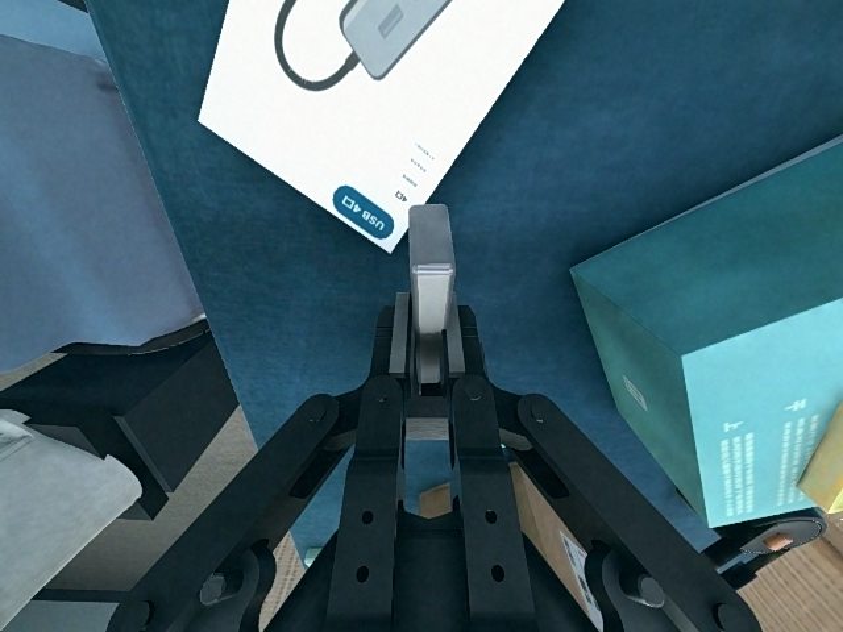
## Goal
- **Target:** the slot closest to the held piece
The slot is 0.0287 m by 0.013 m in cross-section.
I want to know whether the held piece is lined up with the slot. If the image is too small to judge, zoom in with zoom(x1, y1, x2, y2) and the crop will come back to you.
zoom(310, 170, 620, 480)
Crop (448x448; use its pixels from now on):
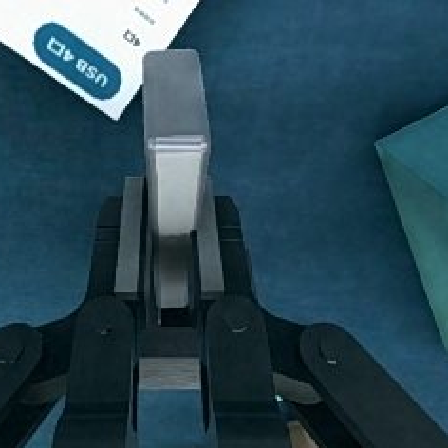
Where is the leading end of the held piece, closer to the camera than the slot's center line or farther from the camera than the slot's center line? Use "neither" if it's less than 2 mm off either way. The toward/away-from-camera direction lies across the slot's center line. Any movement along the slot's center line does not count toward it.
Farther
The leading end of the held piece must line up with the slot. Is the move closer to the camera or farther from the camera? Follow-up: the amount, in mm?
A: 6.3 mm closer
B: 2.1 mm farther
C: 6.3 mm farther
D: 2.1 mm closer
A
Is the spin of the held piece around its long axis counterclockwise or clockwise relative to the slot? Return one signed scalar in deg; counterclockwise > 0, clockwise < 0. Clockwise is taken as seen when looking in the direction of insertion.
2
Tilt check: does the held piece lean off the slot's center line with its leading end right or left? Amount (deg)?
1° left
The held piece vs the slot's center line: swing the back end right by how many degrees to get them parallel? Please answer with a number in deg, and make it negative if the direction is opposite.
-1
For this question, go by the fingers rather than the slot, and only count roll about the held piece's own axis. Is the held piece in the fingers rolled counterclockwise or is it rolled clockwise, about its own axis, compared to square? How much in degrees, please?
2° counterclockwise
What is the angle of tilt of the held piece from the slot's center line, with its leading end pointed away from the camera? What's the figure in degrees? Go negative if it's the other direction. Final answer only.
11
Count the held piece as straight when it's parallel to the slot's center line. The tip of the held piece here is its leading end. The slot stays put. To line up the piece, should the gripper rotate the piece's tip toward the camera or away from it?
Rotate the tip 11° toward the camera.
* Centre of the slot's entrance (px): (175, 292)
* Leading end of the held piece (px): (170, 274)
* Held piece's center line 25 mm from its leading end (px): (170, 246)
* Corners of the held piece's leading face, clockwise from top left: (154, 244), (182, 243), (188, 308), (156, 309)
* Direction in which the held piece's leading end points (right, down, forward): [0.01, 0.52, 0.85]
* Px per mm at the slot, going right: 2.5
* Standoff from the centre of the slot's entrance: 3.3 mm
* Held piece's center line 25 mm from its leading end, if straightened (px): (169, 235)
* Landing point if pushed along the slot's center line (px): (170, 279)
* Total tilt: 11°
